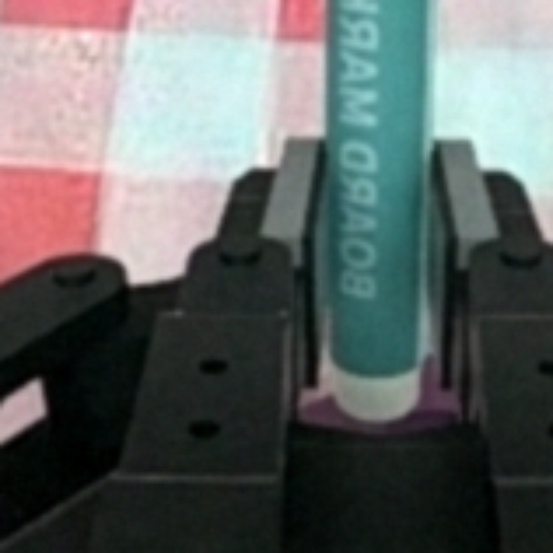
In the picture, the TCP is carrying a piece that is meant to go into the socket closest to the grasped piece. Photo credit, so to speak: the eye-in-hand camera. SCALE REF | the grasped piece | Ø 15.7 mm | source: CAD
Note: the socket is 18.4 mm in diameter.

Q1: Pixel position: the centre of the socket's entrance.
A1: (436, 431)
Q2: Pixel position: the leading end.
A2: (376, 399)
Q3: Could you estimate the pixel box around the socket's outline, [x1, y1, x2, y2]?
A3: [382, 409, 490, 455]
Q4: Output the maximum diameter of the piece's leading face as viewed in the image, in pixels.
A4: 84 px
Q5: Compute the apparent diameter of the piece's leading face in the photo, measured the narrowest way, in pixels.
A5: 50 px
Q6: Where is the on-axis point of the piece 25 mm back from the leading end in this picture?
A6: (377, 270)
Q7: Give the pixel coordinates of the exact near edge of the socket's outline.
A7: (437, 455)
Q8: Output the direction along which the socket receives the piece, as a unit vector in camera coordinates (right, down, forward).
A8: [-0.02, 0.99, 0.13]
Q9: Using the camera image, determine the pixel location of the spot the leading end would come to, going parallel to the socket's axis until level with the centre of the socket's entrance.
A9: (376, 437)
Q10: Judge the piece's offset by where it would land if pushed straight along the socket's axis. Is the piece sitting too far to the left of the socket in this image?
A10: Yes
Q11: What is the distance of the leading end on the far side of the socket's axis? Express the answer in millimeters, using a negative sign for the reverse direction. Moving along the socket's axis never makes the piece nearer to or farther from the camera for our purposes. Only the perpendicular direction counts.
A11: -2.7
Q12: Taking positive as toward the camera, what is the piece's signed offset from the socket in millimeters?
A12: +2.7 mm
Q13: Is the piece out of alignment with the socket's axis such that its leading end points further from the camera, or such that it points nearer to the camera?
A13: further
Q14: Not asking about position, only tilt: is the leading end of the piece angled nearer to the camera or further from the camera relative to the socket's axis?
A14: further
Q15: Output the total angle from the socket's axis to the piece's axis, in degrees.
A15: 13.5 degrees
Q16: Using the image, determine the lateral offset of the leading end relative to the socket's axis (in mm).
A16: 10.4 mm
